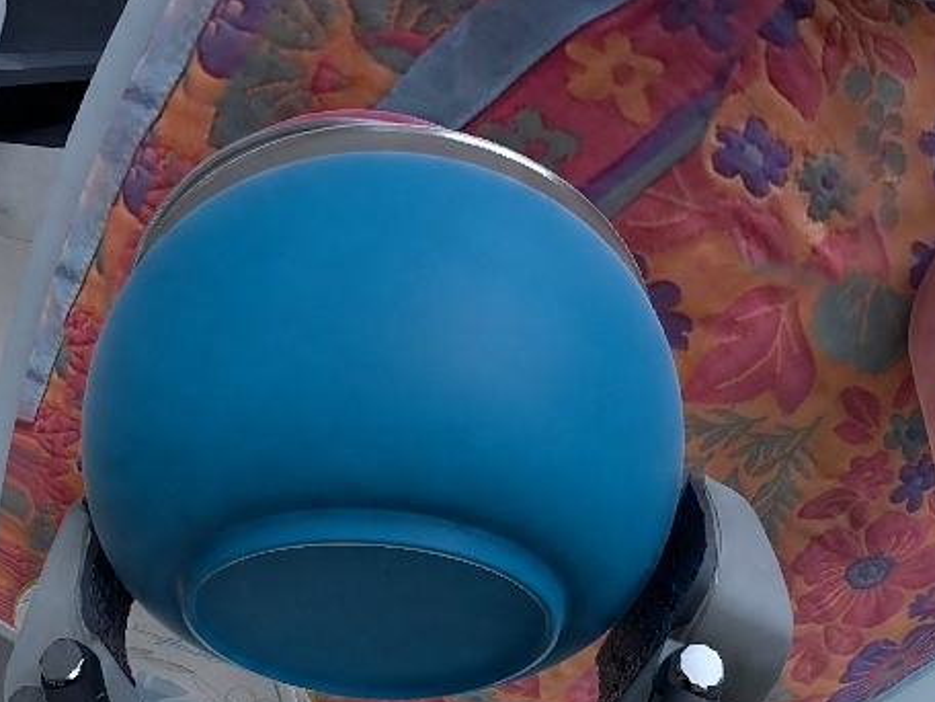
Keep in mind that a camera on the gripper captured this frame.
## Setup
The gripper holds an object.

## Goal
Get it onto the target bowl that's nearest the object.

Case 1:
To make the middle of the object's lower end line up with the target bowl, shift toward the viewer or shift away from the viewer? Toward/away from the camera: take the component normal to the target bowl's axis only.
Away

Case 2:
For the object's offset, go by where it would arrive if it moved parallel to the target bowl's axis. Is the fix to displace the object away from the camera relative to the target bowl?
Yes
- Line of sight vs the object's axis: 42°
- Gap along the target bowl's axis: 13.8 mm

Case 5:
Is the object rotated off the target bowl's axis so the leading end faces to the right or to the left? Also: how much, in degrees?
6° left
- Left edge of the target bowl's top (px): (121, 311)
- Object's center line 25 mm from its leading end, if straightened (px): (372, 452)

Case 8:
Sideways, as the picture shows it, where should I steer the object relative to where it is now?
Further left

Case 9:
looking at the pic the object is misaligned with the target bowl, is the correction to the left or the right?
to the left
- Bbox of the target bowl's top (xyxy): [122, 117, 590, 537]
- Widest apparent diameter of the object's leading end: 529 px
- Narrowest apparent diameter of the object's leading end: 413 px

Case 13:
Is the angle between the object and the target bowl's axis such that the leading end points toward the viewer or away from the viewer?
Toward

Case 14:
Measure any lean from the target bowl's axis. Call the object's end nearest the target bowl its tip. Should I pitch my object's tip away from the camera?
Yes.
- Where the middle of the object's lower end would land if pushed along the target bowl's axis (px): (391, 356)
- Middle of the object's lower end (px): (386, 385)
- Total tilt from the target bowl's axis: 12°
